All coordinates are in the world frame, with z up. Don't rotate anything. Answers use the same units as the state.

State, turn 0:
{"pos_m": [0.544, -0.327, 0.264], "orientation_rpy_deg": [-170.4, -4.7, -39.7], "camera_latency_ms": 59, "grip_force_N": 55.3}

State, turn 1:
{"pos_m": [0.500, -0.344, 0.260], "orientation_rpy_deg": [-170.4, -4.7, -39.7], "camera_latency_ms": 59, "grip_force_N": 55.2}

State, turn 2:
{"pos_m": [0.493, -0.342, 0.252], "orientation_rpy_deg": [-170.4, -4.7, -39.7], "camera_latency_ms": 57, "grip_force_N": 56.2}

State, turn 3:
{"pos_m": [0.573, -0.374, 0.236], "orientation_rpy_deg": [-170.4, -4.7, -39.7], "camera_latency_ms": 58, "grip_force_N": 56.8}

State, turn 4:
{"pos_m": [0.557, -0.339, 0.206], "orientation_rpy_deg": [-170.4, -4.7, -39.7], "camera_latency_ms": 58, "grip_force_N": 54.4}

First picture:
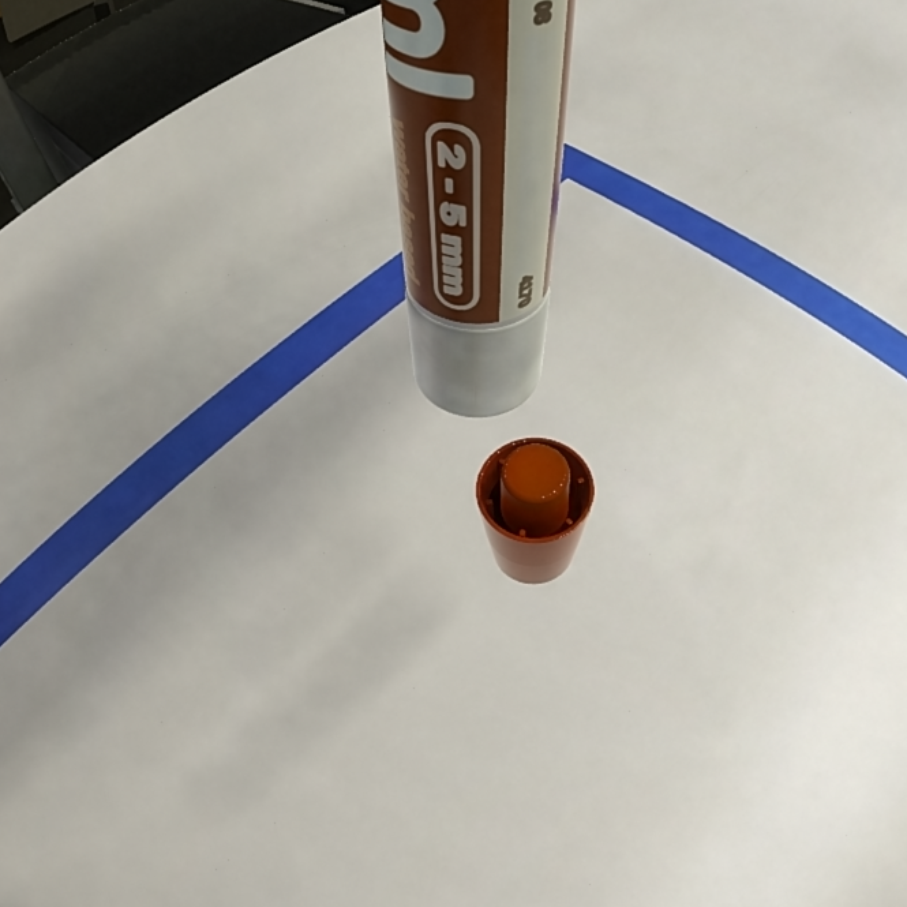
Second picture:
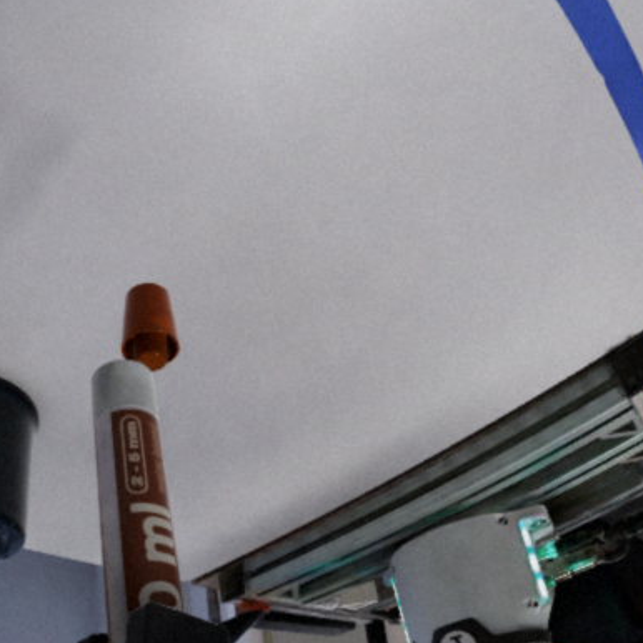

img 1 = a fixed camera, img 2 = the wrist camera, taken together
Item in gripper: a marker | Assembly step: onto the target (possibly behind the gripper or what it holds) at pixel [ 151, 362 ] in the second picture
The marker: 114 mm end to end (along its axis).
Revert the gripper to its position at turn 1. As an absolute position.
[0.500, -0.344, 0.260]
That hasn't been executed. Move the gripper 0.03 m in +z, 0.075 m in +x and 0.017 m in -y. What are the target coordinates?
[0.632, -0.356, 0.236]
